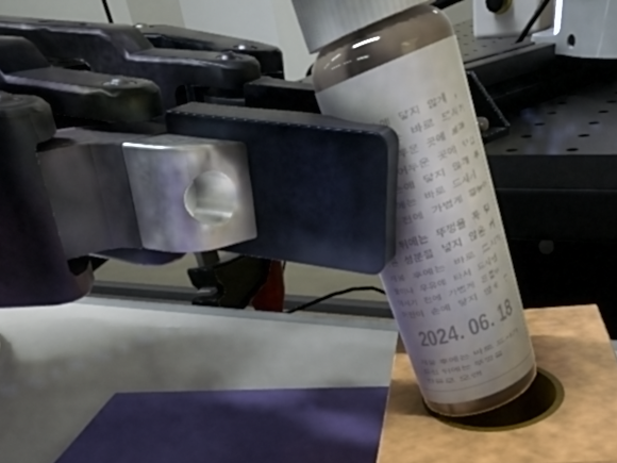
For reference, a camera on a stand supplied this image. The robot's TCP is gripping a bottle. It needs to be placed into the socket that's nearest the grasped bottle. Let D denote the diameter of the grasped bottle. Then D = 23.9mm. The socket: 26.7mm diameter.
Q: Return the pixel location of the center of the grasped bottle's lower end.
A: [481, 389]
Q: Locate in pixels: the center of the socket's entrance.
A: [492, 393]
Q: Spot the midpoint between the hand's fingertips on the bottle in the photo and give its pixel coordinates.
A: [415, 180]
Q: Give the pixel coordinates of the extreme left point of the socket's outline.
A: [429, 396]
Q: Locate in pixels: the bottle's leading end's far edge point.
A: [482, 366]
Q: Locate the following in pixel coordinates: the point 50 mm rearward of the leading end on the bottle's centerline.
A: [402, 126]
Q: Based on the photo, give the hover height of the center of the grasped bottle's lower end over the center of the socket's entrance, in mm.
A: 2.5 mm
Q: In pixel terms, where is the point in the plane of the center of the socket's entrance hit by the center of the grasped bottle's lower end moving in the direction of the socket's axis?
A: [481, 400]
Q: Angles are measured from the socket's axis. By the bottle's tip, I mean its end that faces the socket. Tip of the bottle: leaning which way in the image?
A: Right
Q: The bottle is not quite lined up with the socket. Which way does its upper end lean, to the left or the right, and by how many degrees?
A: To the left, 14°
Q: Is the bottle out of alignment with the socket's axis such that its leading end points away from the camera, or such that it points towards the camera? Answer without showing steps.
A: towards
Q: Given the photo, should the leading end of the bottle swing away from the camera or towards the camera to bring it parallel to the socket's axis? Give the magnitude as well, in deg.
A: away, 4°
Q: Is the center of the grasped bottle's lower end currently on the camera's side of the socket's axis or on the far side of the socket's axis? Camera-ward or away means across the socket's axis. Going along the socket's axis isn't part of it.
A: camera's side
